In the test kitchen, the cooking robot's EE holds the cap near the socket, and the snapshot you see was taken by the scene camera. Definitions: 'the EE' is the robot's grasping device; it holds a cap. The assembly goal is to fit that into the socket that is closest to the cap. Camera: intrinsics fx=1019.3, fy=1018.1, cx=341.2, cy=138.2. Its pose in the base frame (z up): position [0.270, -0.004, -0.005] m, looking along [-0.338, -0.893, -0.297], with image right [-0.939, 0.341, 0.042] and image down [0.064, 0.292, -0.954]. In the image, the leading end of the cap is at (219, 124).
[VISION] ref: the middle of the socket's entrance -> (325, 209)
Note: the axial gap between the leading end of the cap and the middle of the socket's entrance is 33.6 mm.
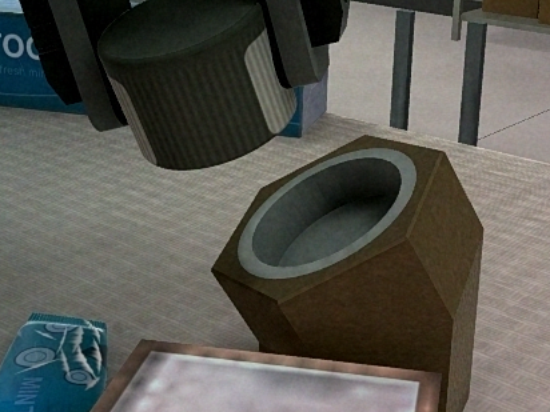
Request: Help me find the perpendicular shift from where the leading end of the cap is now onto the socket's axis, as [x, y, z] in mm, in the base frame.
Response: [-8.7, -11.3, 5.1]

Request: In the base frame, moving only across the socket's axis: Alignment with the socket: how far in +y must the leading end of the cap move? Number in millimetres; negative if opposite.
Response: -11.3

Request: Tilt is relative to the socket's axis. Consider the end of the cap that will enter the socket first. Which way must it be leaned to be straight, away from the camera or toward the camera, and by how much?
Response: Toward the camera, 7°

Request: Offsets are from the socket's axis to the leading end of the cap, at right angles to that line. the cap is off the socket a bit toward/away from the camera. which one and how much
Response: toward, 12.0 mm

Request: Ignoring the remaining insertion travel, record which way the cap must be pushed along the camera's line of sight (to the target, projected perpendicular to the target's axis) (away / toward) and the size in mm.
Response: Away, 12.0 mm

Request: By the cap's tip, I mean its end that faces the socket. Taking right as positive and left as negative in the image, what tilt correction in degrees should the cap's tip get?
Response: 10°

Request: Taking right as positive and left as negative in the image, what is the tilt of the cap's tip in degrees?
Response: -10°

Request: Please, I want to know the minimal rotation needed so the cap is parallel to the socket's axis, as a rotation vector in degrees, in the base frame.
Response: [6, 9, -4]

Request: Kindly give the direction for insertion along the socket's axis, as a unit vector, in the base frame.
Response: [-0.51, 0.00, -0.86]

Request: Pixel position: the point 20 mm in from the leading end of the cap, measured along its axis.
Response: (183, 30)

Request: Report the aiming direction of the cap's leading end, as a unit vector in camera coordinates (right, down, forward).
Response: [0.26, 0.82, 0.51]

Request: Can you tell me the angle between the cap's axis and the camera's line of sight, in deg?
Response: 62°

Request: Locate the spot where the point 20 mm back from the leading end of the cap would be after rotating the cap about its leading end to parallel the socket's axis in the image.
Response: (164, 35)

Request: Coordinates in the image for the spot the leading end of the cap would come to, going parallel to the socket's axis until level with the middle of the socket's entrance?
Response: (302, 257)
